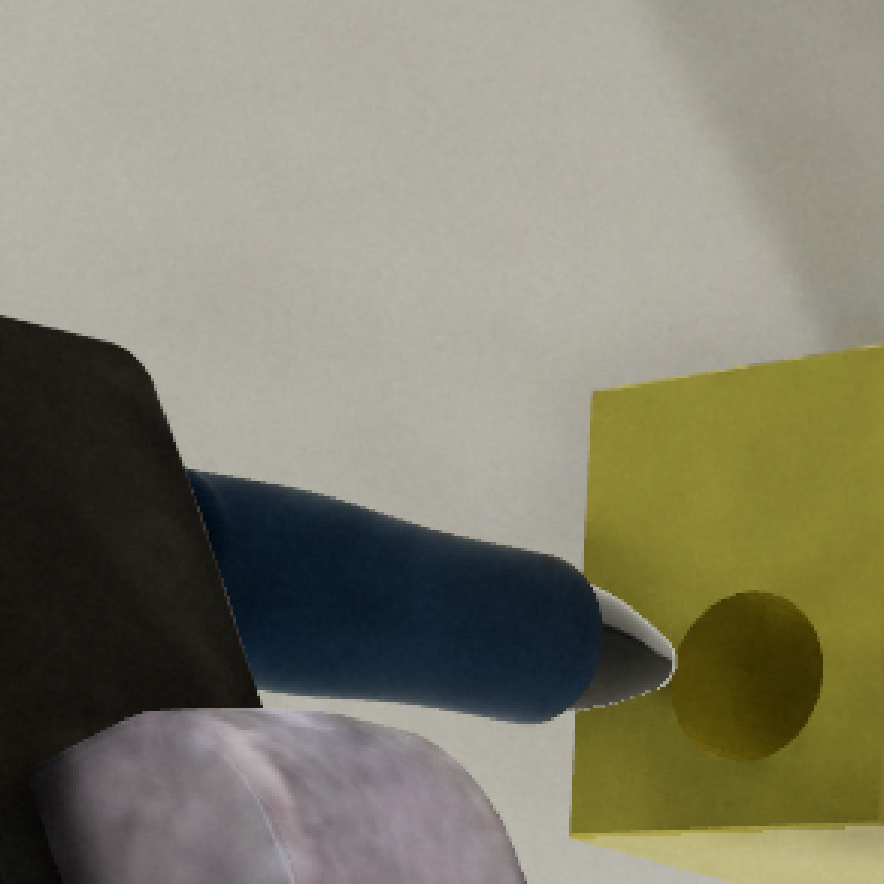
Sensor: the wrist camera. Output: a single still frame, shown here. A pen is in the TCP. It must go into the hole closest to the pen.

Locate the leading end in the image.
(653, 662)

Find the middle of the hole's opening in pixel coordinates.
(745, 676)

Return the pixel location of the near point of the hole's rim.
(817, 704)

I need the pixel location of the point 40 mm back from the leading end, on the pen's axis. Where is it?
(302, 592)

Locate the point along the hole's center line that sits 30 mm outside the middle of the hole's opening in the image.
(500, 577)

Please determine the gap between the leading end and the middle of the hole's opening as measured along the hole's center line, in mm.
1 mm

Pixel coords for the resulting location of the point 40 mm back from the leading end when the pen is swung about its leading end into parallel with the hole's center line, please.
(300, 524)

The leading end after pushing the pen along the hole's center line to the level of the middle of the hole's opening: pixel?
(660, 665)

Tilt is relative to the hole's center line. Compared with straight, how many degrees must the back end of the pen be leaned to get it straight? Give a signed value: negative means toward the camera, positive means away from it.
+3°

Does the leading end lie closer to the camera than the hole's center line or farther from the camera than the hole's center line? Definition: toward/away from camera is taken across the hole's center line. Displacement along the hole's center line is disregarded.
farther

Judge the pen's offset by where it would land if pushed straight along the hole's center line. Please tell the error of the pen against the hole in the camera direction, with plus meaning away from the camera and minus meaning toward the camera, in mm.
+7 mm
